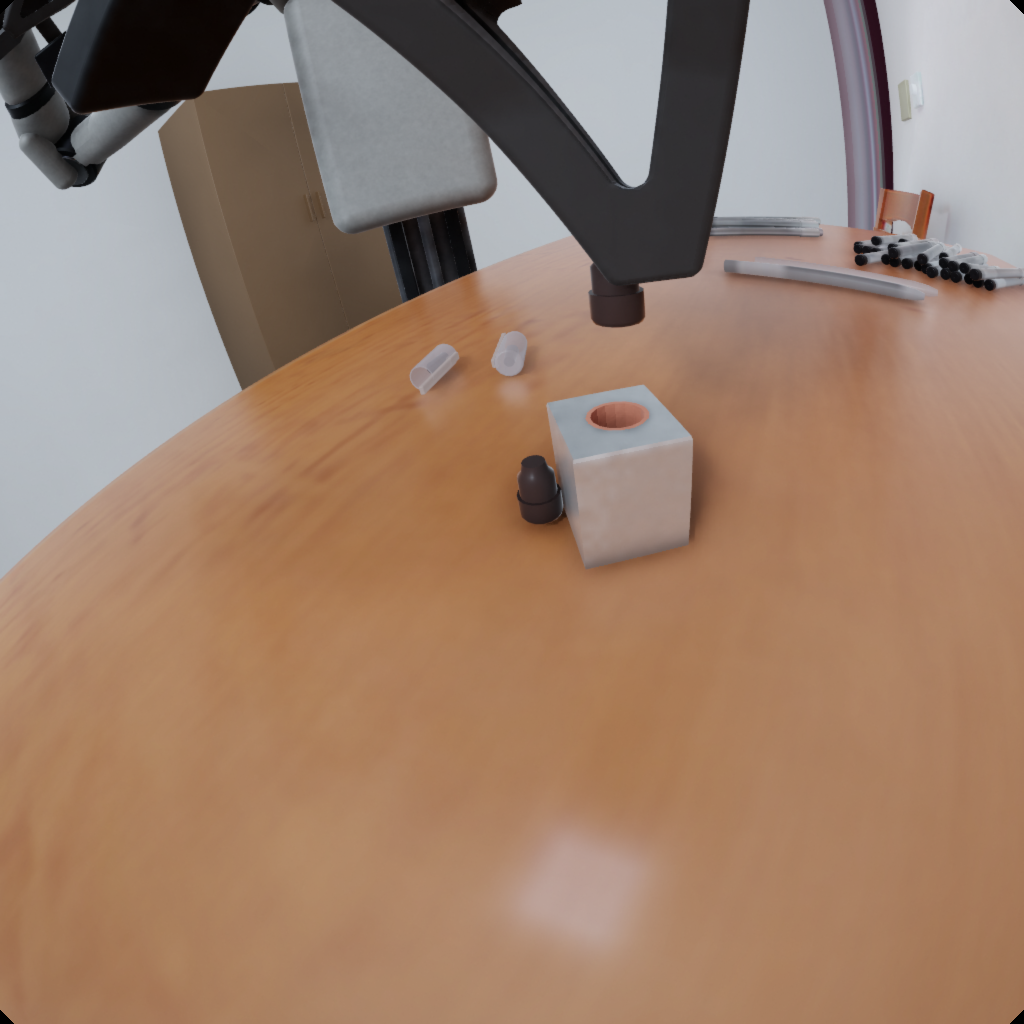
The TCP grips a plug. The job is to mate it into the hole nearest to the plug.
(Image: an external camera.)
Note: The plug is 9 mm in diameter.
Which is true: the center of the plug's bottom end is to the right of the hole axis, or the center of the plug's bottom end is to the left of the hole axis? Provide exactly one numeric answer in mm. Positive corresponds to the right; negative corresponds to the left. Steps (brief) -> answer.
Leading end at (618, 322), hole at (617, 415)
Gap along the axis ≈ 16.5 mm
Pushed straight in, it lands at (626, 409)
Its miss has a component of 9.2 px to the right
Scale that way ≈ 5.53 px/mm
Offset = 9.2 / 5.53 = 1.7 mm
=> 1.7
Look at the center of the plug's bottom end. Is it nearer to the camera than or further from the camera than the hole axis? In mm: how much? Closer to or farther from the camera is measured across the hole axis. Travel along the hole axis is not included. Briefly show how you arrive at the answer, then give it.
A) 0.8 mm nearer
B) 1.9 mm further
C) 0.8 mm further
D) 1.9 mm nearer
Leading end at (618, 322), hole at (617, 415)
Gap along the axis ≈ 16.5 mm
Pushed straight in, it lands at (626, 409)
Its miss has a component of 4.8 px further from the camera
Scale that way ≈ 2.47 px/mm
Offset = 4.8 / 2.47 = 1.9 mm
=> B
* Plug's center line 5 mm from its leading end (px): (616, 293)
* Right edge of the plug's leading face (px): (646, 321)
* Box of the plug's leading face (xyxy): [591, 315, 645, 330]
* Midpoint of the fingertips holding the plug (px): (657, 278)
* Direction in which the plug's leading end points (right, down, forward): [0.16, 0.79, 0.59]
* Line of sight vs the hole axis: 63°
